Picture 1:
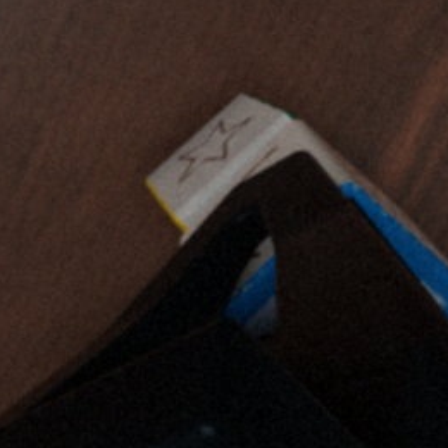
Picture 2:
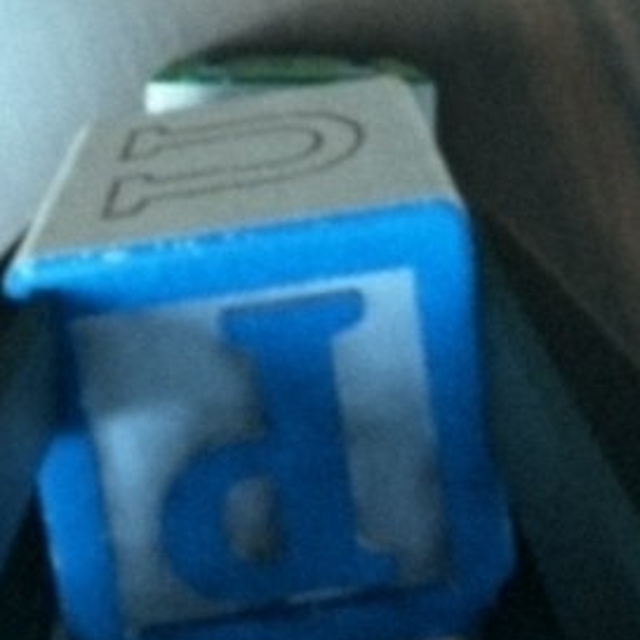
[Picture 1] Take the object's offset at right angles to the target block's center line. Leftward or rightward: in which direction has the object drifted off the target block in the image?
Leftward
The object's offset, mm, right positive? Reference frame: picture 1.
-1.5 mm
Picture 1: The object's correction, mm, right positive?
1.5 mm
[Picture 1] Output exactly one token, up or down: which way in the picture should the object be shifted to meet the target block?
down
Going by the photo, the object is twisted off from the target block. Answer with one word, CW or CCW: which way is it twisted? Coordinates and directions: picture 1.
CCW
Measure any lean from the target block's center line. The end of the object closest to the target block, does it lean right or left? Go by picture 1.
It leans right.
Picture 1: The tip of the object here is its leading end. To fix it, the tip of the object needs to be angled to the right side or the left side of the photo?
It needs to be angled to the left side.
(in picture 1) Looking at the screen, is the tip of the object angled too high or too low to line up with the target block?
Too high
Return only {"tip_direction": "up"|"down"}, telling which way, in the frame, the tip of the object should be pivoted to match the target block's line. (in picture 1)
{"tip_direction": "down"}
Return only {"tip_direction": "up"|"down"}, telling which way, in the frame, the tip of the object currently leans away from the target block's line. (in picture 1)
{"tip_direction": "up"}
